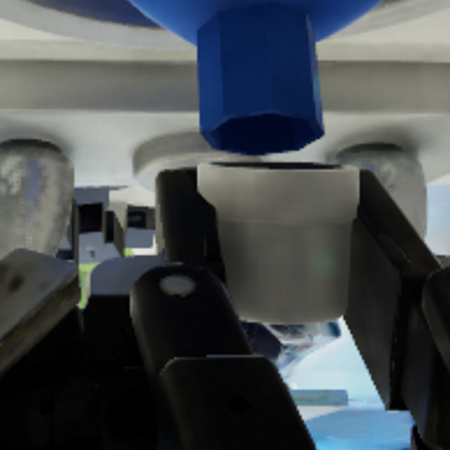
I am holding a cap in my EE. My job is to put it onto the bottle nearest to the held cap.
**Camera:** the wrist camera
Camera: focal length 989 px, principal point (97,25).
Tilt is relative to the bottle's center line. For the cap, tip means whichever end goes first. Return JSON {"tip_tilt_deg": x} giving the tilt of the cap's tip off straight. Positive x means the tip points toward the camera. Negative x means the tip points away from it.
{"tip_tilt_deg": 23}

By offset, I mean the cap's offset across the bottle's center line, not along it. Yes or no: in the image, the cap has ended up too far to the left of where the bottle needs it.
No

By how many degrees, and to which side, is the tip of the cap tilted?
4° to the right

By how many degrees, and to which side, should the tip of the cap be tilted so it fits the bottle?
4° to the left
